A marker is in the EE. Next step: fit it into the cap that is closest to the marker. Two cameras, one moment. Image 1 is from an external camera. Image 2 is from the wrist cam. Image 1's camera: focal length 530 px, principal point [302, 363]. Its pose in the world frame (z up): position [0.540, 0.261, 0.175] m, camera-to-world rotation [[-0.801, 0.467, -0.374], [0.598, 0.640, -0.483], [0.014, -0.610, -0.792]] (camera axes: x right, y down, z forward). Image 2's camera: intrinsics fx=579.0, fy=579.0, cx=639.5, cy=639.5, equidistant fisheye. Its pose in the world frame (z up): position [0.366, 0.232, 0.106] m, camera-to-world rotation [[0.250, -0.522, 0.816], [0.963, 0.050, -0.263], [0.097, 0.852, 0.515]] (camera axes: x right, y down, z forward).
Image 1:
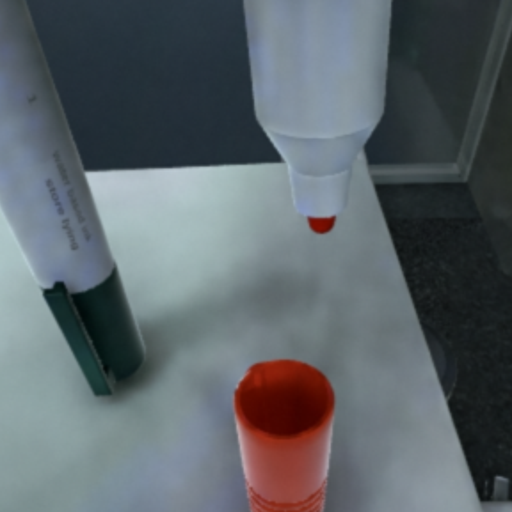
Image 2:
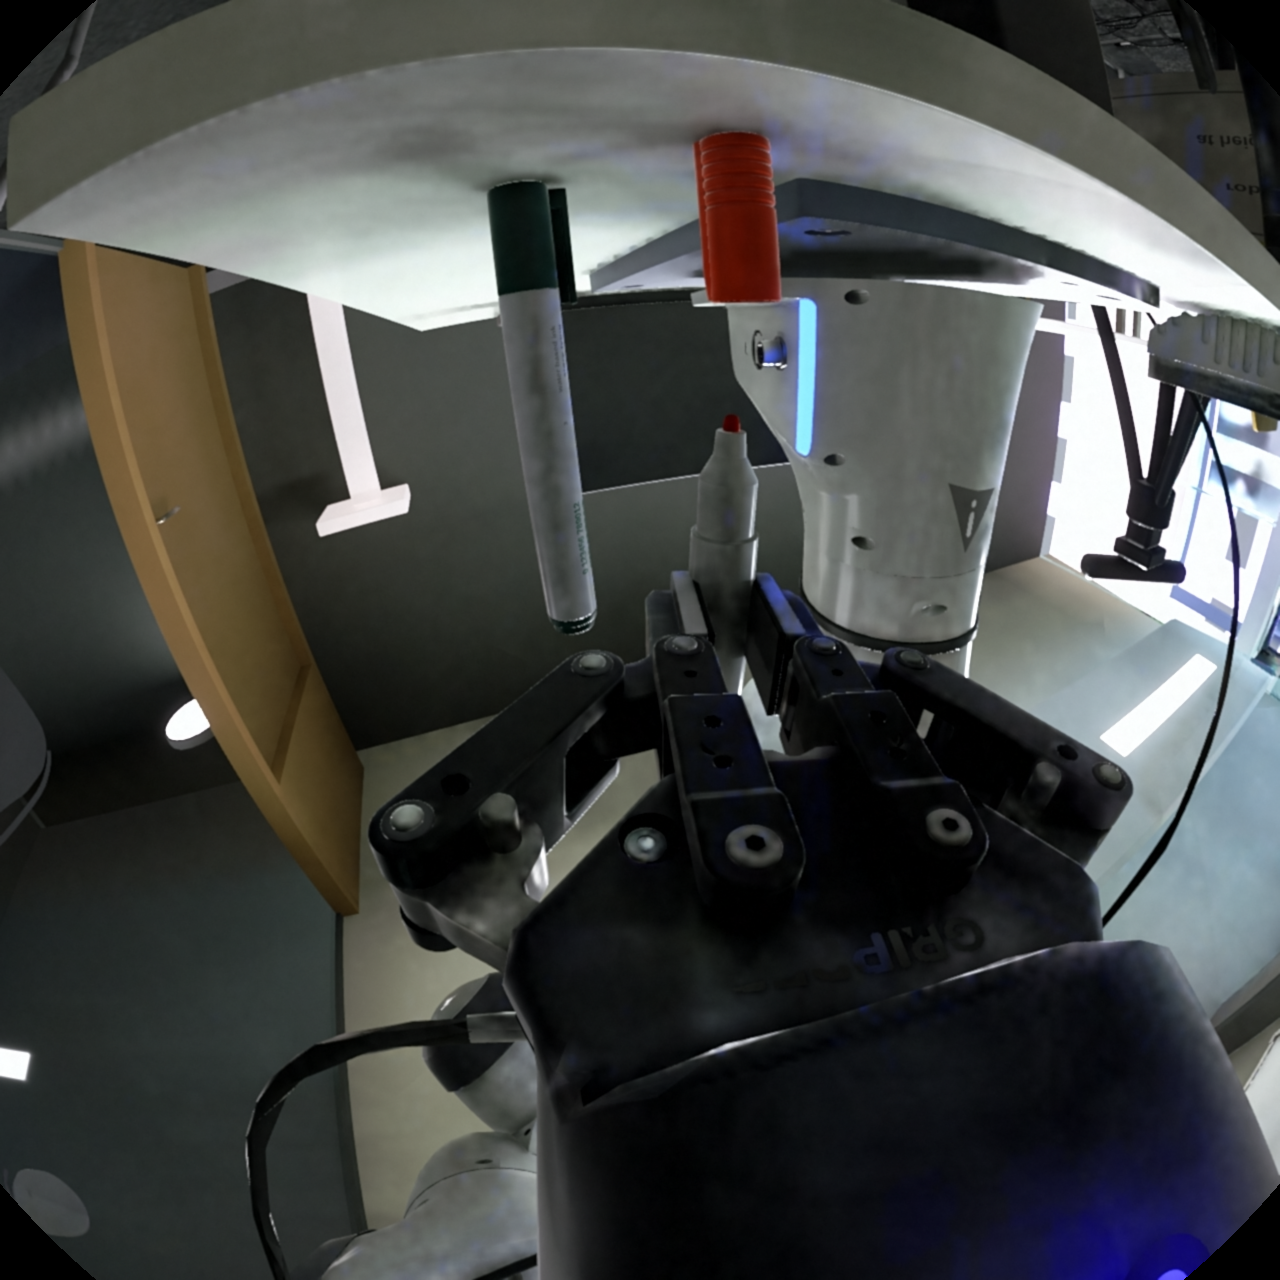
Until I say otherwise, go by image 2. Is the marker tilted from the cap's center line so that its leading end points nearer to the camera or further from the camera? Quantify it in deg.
0 degrees

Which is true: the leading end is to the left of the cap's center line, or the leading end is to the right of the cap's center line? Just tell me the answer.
left

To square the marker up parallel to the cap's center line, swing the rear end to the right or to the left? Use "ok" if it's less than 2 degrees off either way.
right

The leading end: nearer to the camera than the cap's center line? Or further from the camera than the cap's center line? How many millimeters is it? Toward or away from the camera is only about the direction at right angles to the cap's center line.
9.2 mm nearer

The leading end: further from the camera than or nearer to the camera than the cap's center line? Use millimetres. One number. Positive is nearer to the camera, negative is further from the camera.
9.2
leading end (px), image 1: [321, 230]
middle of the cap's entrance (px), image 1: [284, 397]
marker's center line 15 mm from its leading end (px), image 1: [319, 118]
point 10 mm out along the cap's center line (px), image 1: [283, 360]
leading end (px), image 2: [732, 414]
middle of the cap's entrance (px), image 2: [746, 301]
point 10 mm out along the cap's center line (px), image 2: [748, 340]
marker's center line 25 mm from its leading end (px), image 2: [726, 512]
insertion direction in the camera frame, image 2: [-0.10, -0.85, -0.52]
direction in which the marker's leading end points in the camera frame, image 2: [0.00, -0.84, -0.54]
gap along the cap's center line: 27.2 mm
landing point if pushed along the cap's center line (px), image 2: [724, 300]
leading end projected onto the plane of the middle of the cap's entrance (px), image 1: [315, 355]
